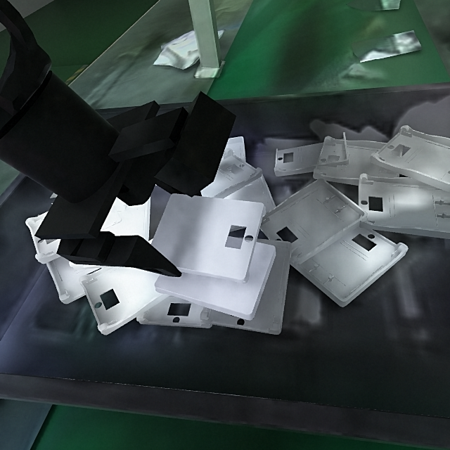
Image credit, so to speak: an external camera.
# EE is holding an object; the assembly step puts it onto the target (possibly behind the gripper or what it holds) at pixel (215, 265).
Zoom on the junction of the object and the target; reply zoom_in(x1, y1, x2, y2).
zoom_in(100, 120, 350, 370)
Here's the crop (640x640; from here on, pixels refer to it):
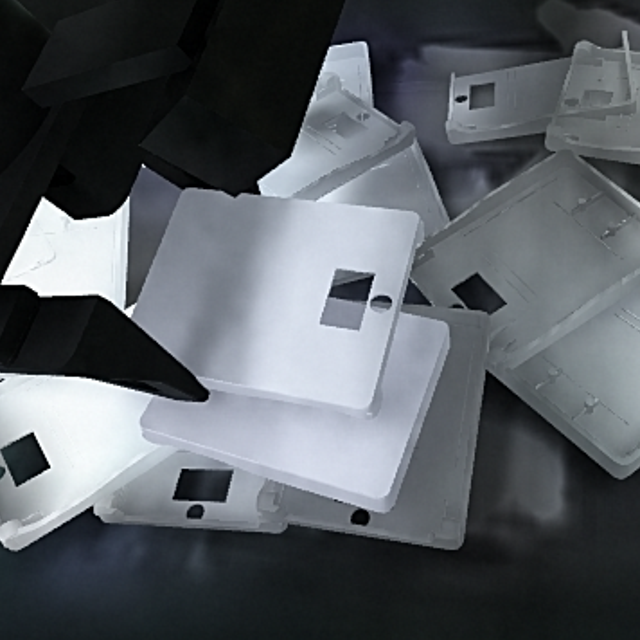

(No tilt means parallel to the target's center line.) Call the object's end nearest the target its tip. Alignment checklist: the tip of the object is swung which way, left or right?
right

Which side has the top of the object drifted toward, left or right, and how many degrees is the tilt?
Left, 8°

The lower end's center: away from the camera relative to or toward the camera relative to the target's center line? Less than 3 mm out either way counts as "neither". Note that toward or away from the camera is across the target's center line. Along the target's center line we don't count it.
away

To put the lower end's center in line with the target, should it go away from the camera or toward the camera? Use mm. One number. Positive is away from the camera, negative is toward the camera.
-17.7

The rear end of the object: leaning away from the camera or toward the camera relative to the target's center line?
toward

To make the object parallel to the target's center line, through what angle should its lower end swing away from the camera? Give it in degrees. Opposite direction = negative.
-10

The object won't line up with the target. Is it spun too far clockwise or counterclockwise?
It's spun 3° too far counterclockwise.

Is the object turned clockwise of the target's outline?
No.
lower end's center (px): [275, 300]
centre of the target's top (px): [295, 373]
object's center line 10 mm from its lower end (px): [266, 286]
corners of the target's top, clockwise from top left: [223, 272], [453, 321], [388, 503], [132, 426]
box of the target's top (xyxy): [132, 272, 453, 503]
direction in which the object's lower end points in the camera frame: [0.24, 0.48, 0.84]
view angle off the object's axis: 32 degrees
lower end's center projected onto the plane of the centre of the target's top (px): [285, 332]
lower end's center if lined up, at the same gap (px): [285, 341]
